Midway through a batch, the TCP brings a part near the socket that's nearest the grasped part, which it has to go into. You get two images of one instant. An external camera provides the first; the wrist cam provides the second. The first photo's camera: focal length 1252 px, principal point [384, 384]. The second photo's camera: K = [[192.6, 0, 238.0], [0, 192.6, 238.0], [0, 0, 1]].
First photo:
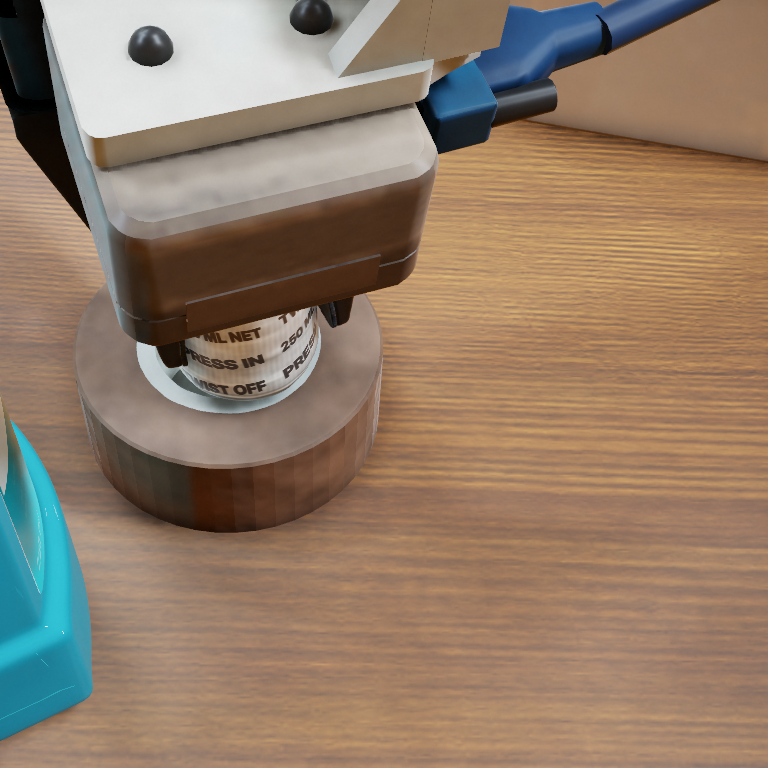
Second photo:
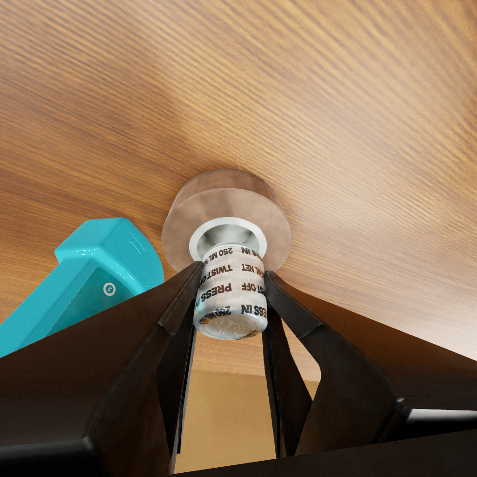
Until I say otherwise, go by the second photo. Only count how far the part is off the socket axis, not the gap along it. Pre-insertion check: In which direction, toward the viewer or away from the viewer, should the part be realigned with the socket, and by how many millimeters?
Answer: Toward the viewer, 5.3 mm
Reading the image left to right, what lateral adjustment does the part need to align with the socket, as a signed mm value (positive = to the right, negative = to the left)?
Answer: -2.1 mm
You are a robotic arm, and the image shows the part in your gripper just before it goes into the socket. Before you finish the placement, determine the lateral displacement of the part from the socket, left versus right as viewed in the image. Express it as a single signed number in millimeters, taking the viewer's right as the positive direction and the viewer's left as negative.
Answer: +2.1 mm
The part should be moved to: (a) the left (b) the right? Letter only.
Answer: a
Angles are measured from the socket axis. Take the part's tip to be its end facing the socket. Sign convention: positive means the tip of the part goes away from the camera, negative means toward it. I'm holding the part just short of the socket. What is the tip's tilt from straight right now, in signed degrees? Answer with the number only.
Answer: -6
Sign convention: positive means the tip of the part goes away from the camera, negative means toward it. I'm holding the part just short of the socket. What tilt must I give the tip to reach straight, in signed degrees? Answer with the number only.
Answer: 6
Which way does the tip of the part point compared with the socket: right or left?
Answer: Right
